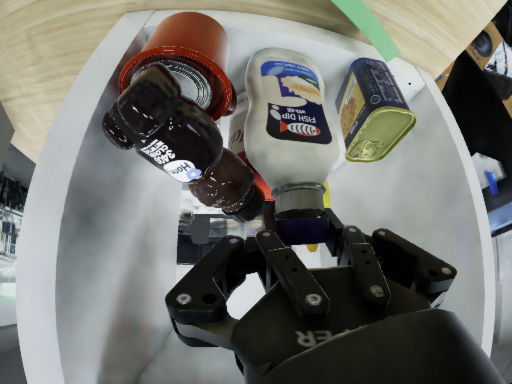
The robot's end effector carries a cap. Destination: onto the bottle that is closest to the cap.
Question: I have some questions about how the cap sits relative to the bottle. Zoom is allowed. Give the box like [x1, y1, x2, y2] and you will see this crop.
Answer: [240, 160, 340, 260]
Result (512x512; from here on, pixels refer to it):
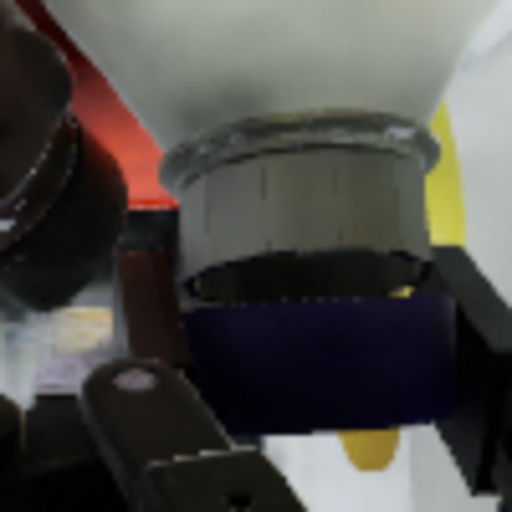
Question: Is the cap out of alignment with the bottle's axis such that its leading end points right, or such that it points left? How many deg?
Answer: Right, 1°
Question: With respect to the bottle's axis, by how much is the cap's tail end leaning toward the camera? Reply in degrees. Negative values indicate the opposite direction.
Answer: -9
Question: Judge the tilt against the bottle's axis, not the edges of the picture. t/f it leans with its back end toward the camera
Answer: false
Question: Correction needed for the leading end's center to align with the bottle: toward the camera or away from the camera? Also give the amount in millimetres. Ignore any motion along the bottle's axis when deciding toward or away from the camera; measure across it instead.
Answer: Unclear from this view: somewhere between 11.0 mm toward and 2.0 mm away. A closer look or another angle would help.
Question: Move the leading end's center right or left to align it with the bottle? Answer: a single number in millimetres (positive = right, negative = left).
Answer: +0.3
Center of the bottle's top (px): [308, 282]
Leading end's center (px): [307, 304]
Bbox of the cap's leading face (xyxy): [162, 293, 453, 313]
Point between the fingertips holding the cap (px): [286, 304]
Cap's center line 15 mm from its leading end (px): [310, 412]
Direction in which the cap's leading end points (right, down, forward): [-0.02, -0.98, 0.18]
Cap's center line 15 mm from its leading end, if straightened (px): [313, 411]
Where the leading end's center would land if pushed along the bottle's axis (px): [305, 282]
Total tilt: 9°
